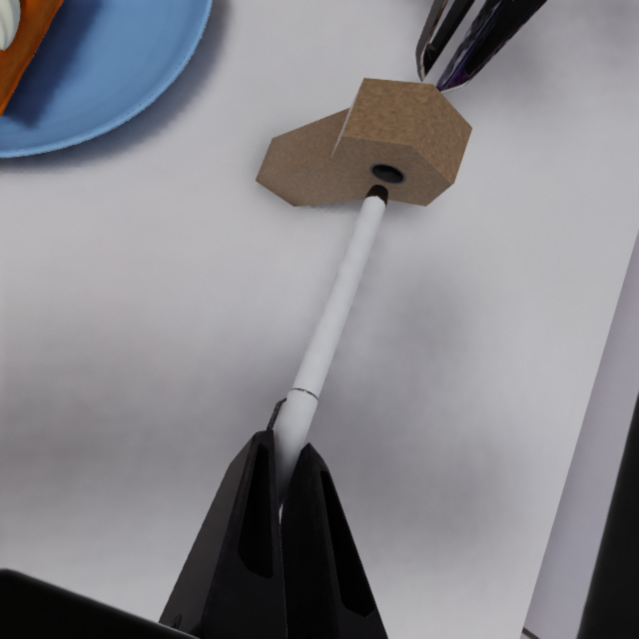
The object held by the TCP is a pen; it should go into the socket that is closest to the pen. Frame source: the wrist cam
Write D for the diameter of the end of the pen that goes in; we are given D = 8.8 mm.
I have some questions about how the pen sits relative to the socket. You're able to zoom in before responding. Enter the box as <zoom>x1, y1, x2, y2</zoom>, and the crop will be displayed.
<zoom>310, 130, 450, 270</zoom>
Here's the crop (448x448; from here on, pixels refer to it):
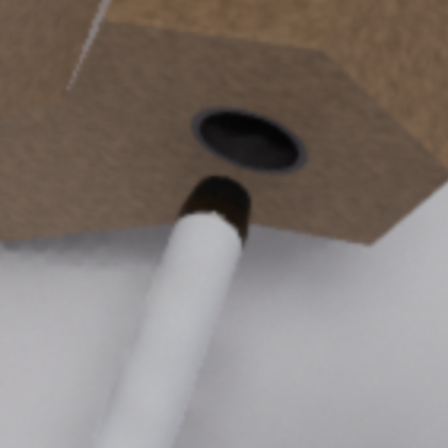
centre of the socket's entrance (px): [248, 141]
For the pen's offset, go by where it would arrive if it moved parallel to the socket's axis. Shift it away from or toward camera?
Toward
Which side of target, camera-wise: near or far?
Far.
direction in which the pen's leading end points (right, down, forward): [0.31, -0.82, 0.48]
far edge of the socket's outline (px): [240, 164]
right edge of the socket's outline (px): [298, 159]
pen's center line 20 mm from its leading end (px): [182, 307]
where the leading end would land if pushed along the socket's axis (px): [239, 151]
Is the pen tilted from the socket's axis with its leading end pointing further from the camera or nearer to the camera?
further
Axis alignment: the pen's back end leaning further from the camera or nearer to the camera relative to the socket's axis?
nearer
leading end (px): [226, 187]
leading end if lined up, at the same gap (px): [235, 178]
